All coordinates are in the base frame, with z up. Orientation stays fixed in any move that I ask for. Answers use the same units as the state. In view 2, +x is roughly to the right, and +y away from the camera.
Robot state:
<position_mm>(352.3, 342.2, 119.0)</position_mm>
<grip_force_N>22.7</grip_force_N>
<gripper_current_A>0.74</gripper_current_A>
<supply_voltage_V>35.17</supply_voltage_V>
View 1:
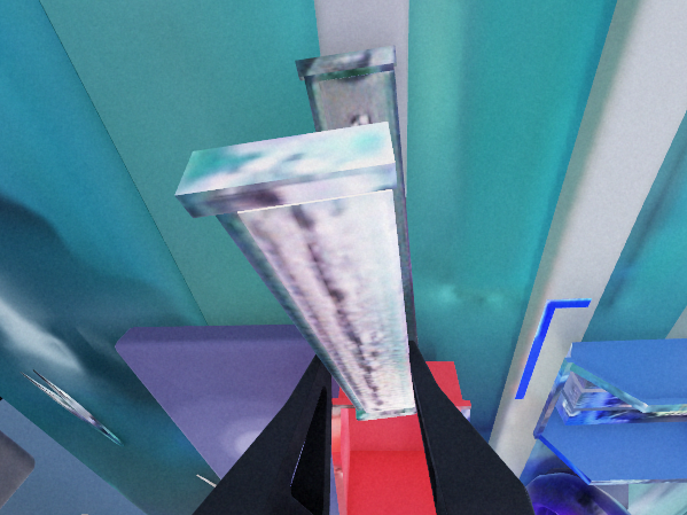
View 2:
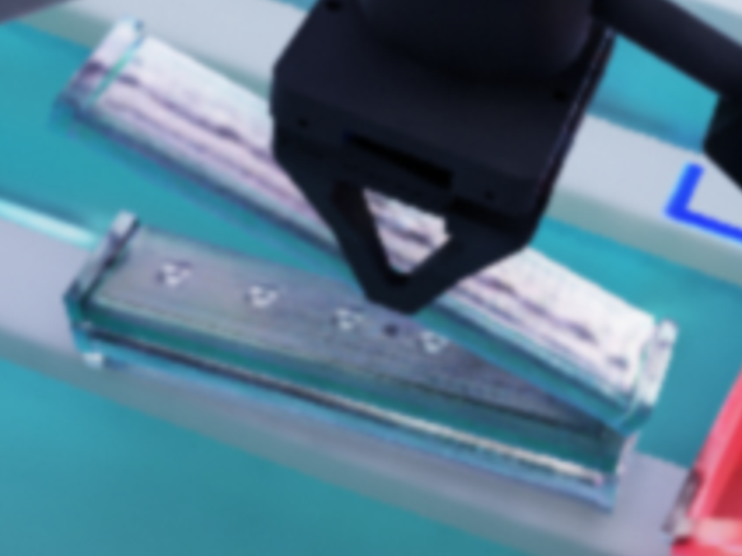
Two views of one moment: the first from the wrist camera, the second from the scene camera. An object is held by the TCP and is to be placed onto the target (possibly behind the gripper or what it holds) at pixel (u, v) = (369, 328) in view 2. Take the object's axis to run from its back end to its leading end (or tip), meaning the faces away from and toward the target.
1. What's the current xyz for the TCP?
(352.3, 342.2, 119.0)
